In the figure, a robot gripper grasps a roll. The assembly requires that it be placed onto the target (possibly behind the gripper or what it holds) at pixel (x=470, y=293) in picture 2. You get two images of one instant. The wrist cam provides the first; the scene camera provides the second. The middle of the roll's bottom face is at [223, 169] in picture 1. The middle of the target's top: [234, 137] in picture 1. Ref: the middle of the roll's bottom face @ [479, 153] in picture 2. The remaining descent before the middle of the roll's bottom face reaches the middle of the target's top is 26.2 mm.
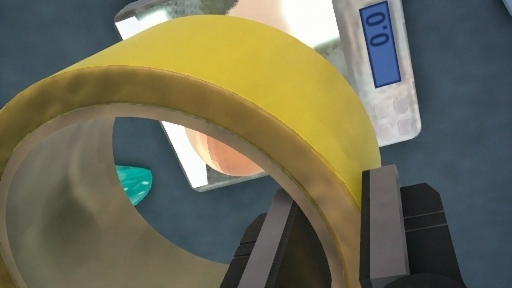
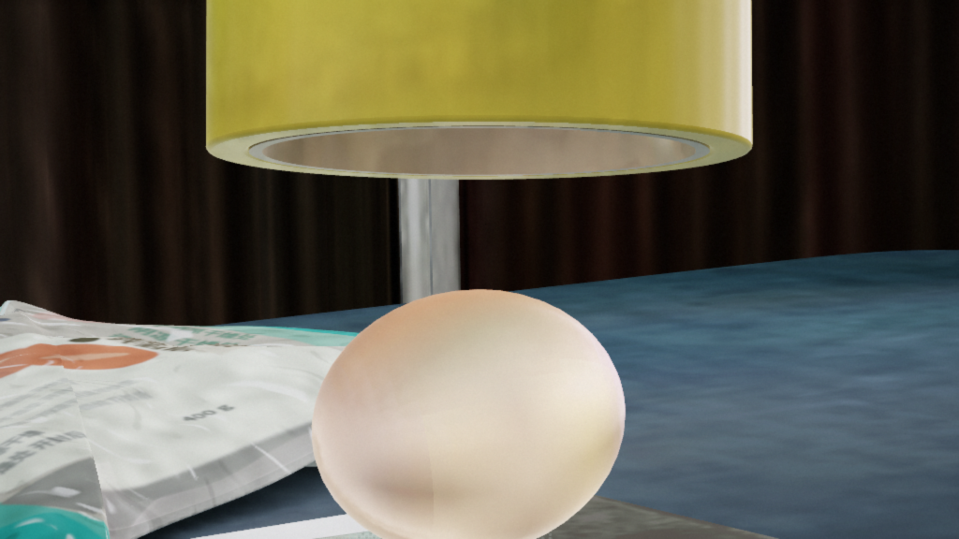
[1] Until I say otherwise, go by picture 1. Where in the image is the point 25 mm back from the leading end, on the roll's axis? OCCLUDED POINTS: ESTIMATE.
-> [198, 211]
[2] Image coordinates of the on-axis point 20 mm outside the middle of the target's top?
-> [228, 166]
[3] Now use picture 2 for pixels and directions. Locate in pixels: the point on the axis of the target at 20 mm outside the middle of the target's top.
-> [467, 187]
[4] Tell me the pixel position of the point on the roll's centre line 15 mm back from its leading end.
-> [479, 73]
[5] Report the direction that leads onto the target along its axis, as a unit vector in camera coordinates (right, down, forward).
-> [0.03, 0.99, 0.12]
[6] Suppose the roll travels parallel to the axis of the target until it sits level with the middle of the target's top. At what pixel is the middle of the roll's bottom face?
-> [483, 291]
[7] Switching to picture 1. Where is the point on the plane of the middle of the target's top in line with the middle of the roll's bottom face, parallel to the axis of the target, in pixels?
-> [231, 131]
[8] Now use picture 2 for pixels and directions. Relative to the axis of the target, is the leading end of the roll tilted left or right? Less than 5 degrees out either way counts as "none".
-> none
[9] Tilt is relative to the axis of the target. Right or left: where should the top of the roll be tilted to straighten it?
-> left
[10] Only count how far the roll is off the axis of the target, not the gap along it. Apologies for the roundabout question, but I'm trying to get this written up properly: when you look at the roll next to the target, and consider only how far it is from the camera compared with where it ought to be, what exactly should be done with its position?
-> Move it closer to the camera
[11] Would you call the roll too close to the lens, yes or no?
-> No
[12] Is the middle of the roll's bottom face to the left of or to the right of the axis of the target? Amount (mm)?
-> 2.5 mm right
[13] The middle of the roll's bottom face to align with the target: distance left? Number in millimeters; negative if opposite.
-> 2.5
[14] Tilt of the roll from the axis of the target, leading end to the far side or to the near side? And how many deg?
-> 11 degrees to the near side
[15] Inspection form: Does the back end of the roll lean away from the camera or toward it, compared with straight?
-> The back end leans 11° away from the camera.
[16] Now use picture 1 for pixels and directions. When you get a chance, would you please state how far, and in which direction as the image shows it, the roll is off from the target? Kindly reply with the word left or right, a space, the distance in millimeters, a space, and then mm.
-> left 1.4 mm
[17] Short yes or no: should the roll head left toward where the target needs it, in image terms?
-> No
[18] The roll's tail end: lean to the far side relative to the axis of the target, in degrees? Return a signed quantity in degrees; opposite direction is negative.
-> -2
